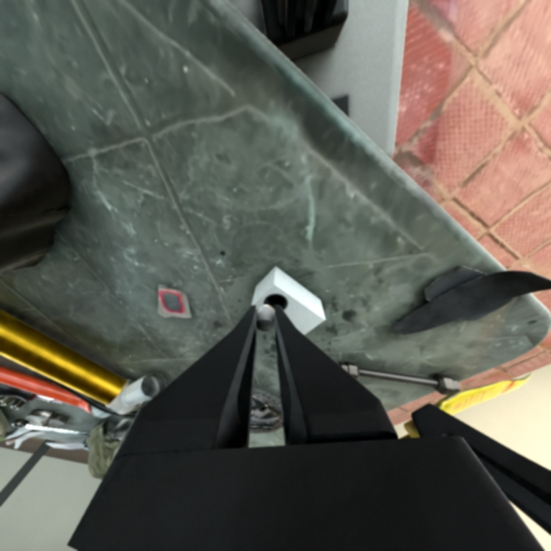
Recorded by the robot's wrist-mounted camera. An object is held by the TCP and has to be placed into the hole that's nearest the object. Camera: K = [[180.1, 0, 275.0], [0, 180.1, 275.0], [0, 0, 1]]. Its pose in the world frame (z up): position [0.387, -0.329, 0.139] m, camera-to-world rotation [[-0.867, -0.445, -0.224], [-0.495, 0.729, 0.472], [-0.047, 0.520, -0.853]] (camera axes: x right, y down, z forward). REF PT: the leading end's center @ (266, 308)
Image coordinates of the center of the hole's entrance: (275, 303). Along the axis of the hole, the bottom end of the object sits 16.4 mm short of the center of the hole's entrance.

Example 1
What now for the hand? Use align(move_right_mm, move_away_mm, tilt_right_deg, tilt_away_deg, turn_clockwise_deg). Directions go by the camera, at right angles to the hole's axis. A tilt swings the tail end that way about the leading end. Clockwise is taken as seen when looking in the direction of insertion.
align(6.6, 8.3, -1, -1, 0)
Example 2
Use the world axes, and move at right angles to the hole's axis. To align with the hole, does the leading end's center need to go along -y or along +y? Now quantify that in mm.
+y, 4.8 mm
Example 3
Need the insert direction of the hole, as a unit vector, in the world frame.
[0.00, 0.00, -1.00]
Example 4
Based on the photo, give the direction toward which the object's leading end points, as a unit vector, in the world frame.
[0.02, -0.01, -1.00]
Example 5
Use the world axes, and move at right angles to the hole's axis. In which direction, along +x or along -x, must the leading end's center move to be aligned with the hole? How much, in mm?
-x, 9.4 mm
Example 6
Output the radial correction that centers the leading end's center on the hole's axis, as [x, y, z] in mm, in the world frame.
[-9.4, 4.8, 0.0]
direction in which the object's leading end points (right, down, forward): [0.04, -0.54, 0.84]
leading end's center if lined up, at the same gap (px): (274, 318)
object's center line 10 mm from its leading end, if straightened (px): (264, 319)
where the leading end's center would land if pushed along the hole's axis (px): (268, 294)
